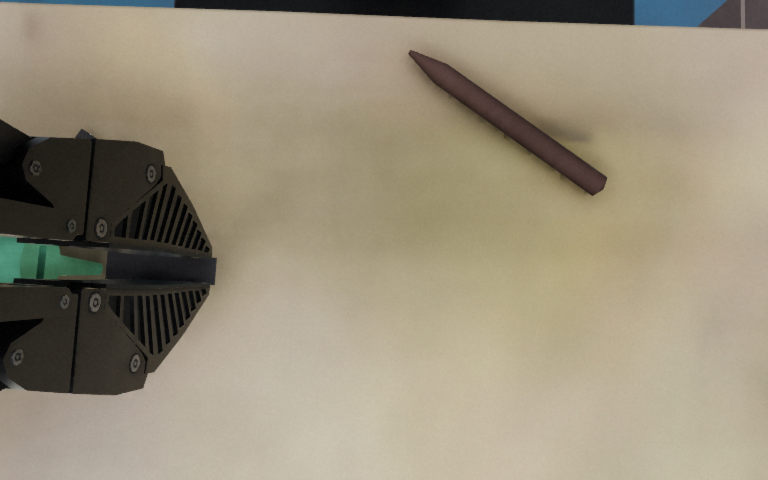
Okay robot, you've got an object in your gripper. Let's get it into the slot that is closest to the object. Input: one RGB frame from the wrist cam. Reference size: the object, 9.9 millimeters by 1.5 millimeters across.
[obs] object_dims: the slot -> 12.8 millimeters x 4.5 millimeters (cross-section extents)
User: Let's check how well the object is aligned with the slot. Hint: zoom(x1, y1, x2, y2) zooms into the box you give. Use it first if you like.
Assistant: zoom(20, 110, 250, 340)
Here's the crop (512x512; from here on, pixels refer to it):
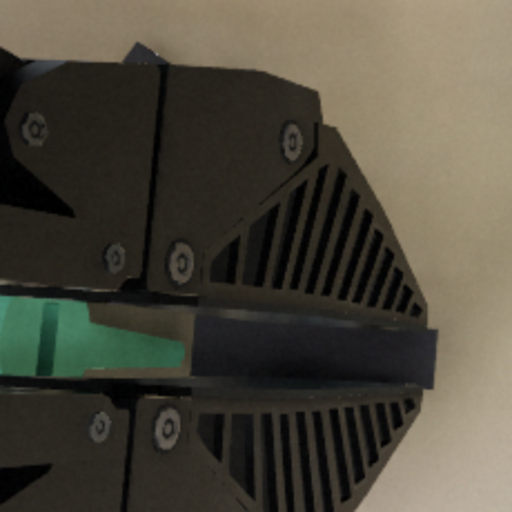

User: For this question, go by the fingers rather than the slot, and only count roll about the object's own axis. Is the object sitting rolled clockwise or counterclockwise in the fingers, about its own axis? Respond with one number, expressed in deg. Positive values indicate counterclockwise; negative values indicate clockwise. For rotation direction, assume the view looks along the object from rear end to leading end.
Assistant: 1

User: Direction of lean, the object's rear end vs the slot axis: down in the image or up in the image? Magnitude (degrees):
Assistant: 0°

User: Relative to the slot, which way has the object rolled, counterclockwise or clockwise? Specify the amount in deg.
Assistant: 3° counterclockwise

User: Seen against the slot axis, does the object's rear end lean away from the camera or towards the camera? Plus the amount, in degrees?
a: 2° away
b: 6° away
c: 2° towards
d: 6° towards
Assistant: b

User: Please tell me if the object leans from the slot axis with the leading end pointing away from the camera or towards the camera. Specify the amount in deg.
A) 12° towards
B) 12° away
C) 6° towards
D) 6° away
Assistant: C

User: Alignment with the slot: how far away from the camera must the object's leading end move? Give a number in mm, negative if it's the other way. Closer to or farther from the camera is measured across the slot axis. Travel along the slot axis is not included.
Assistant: 0.5

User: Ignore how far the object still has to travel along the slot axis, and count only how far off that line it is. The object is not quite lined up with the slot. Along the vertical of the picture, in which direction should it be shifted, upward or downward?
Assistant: Downward

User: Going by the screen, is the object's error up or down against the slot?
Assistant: The error is up on the screen.
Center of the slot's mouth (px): [47, 341]
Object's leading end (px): [193, 345]
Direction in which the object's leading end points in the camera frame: [-0.99, -0.06, -0.10]
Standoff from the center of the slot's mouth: 23.7 mm
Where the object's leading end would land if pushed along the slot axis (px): [46, 337]
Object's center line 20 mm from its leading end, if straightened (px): [318, 351]
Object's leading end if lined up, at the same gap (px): [194, 349]
